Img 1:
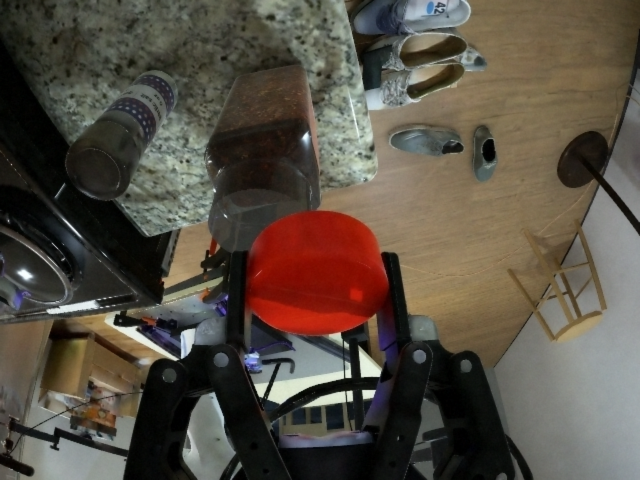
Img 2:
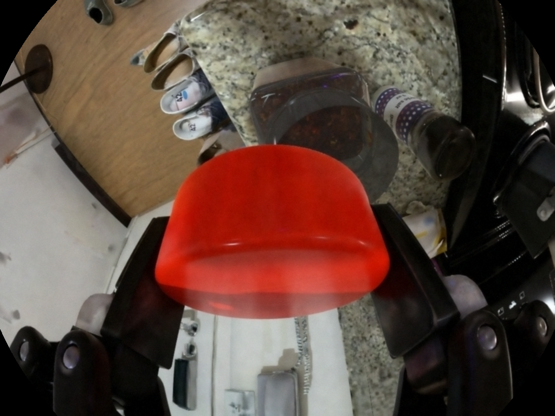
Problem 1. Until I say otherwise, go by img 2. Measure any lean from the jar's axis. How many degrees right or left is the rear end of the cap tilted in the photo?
2° left.

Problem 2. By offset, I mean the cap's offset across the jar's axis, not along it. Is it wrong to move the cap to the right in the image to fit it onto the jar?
No

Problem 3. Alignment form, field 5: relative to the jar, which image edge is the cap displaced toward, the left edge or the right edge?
Left edge

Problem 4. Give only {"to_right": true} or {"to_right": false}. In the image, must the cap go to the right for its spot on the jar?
{"to_right": true}

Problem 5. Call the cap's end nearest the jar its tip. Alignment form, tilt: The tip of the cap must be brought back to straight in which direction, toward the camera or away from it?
The tip must be brought back 5° away from the camera.
